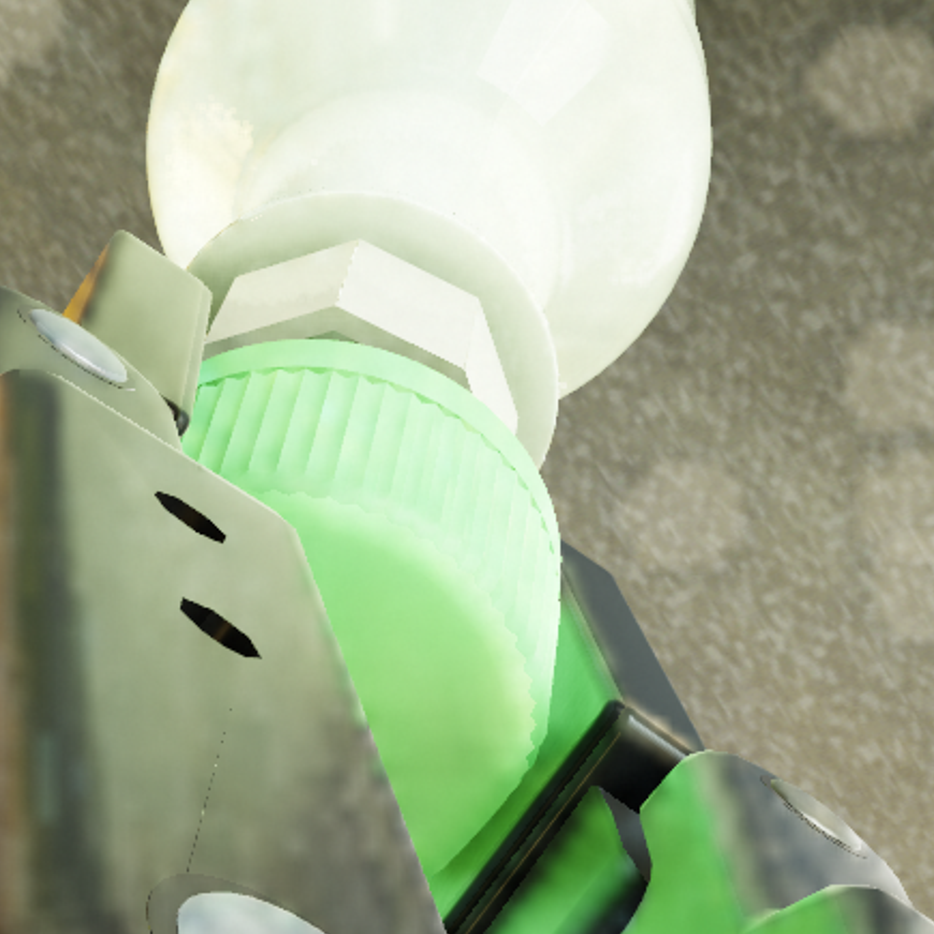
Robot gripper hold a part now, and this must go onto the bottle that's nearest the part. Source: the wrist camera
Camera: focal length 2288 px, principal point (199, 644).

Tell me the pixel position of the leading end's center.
(320, 554)
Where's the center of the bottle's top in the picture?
(324, 478)
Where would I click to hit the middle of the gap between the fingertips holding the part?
(261, 554)
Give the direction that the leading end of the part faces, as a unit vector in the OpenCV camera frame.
[0.17, -0.54, 0.83]
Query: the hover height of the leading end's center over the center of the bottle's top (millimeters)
9.9 mm
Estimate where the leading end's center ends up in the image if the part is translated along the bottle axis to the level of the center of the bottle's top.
(341, 482)
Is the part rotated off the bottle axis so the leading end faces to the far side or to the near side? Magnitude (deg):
near side, 4.7°
